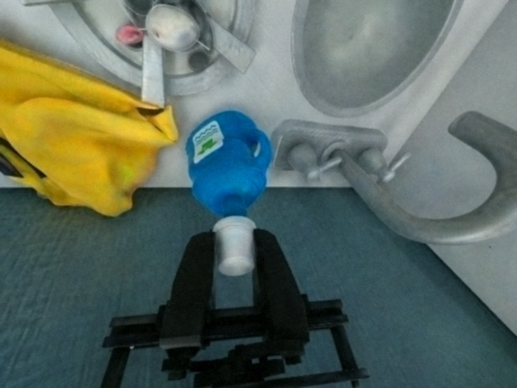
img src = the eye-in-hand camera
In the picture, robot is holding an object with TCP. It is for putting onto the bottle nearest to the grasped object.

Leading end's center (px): [234, 229]
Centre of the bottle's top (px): [235, 215]
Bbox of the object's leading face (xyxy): [213, 215, 255, 241]
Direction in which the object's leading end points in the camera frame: [-0.12, -0.68, 0.72]
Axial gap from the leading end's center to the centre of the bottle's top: 12 mm
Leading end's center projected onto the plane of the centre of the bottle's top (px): [232, 213]
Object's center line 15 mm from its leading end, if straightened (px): [238, 251]
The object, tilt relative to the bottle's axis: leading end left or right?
Right
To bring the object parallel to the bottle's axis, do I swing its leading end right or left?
Left
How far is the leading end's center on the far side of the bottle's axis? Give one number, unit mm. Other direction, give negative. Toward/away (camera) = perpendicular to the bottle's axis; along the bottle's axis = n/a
-3
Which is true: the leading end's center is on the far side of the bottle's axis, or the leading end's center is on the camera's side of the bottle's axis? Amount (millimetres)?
3 mm to the camera's side
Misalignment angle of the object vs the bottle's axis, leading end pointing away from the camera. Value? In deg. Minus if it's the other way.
0
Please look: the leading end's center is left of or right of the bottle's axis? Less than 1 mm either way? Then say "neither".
Left
